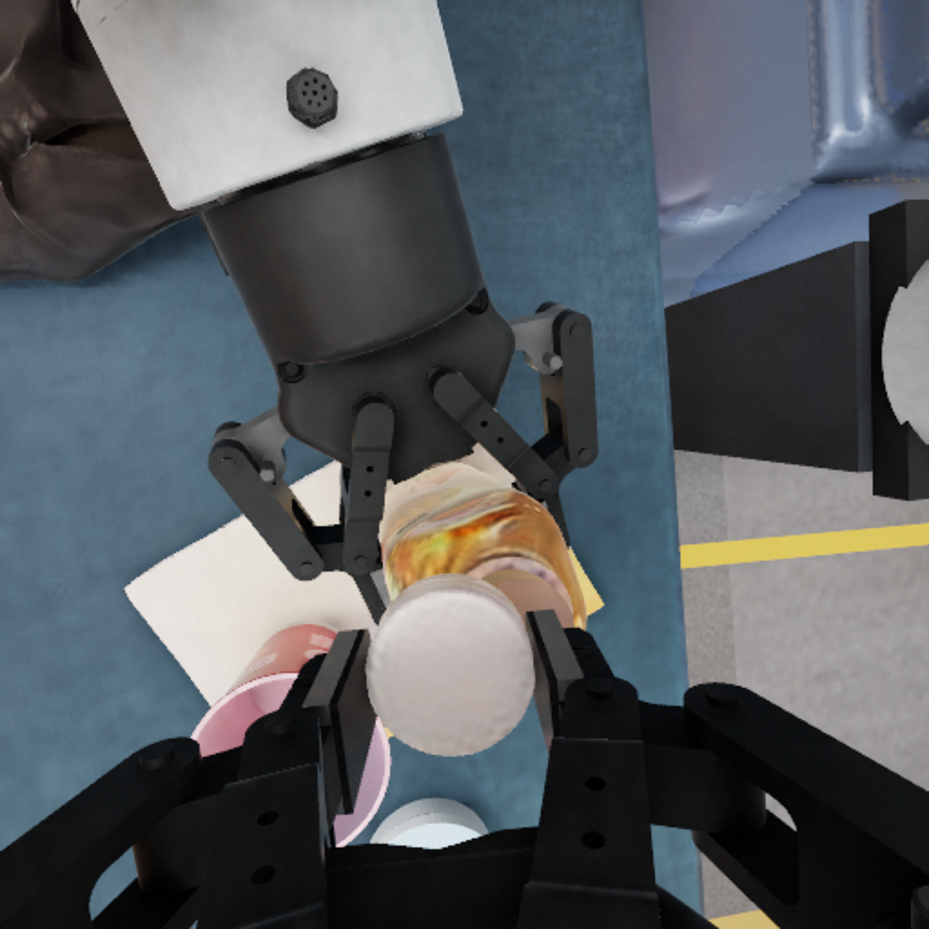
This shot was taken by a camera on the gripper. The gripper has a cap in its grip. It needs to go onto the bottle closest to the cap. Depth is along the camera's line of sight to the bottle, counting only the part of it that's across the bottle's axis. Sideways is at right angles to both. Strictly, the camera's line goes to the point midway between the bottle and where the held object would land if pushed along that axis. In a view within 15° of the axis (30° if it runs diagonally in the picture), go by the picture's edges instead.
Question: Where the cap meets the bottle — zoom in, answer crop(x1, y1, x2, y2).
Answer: crop(260, 390, 730, 860)
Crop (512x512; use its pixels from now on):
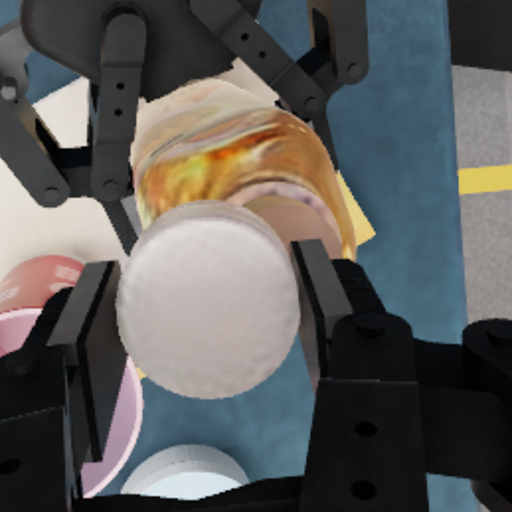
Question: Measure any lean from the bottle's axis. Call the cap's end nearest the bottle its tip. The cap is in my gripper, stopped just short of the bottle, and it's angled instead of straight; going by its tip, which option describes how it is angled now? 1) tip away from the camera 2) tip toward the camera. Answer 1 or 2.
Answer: 1
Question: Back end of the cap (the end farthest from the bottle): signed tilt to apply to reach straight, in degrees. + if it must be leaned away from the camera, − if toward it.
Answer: 5°
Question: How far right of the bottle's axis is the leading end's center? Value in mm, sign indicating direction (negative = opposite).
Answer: -16.7
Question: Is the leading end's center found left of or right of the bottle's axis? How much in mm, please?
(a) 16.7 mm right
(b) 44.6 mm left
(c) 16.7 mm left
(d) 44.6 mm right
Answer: c
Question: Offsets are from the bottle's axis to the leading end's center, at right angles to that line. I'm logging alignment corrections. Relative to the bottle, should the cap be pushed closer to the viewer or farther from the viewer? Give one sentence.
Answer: It should be pushed farther from the viewer.
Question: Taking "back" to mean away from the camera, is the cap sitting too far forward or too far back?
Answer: too far forward
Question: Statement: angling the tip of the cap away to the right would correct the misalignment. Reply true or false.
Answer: false
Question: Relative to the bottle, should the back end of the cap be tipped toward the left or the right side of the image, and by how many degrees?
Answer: Toward the right side, 7 degrees
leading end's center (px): (209, 281)
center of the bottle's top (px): (282, 270)
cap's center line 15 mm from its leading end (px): (208, 307)
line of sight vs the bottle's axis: 25°
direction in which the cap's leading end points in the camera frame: [-0.01, -0.06, 1.00]
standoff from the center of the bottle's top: 5.5 mm
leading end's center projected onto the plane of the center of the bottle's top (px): (206, 273)
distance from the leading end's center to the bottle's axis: 18.7 mm
